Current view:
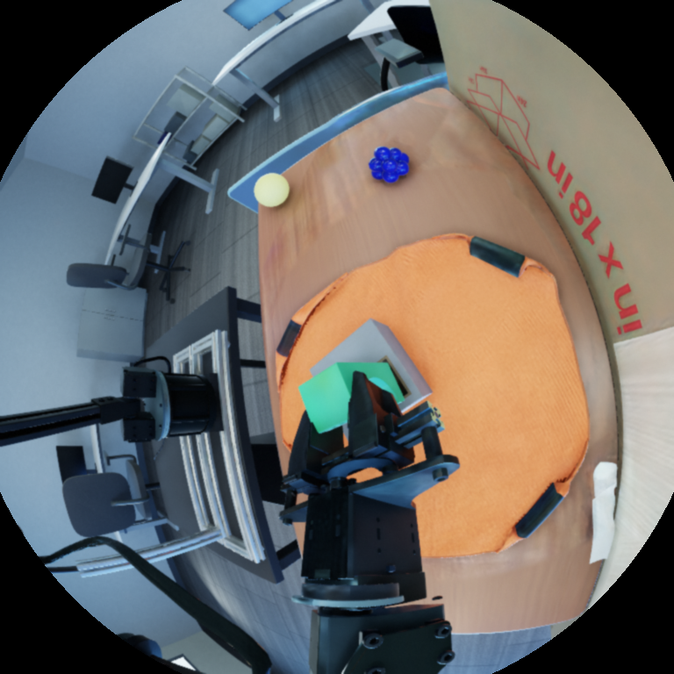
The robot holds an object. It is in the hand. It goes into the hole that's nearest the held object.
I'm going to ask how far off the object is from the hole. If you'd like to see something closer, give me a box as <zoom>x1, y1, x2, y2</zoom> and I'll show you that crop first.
<zoom>300, 310, 440, 450</zoom>
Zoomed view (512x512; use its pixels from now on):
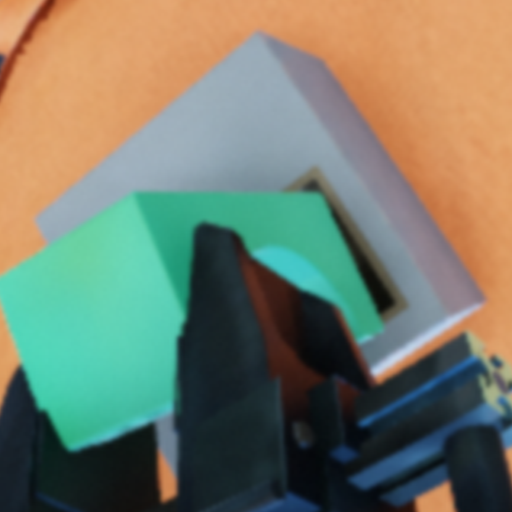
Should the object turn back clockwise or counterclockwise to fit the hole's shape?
counterclockwise
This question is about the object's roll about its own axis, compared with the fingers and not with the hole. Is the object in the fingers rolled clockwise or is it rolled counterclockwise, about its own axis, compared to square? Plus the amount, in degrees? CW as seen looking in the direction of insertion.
clockwise, 6°
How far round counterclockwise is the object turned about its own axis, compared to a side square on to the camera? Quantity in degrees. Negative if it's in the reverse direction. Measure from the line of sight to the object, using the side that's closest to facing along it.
15
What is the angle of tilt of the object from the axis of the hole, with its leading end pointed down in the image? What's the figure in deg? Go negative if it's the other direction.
-1
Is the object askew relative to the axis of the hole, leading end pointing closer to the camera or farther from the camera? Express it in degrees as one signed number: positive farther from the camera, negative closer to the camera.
-5
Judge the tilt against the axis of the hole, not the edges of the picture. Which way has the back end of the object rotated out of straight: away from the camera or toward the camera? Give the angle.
Away from the camera, 5°
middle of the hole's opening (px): [293, 283]
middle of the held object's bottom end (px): [289, 294]
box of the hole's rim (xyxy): [198, 177, 396, 386]
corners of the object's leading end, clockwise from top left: [201, 260], [321, 191], [386, 330], [257, 391]
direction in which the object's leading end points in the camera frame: [0.59, 0.09, 0.80]
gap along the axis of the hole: 3.9 mm
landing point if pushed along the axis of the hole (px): [297, 293]
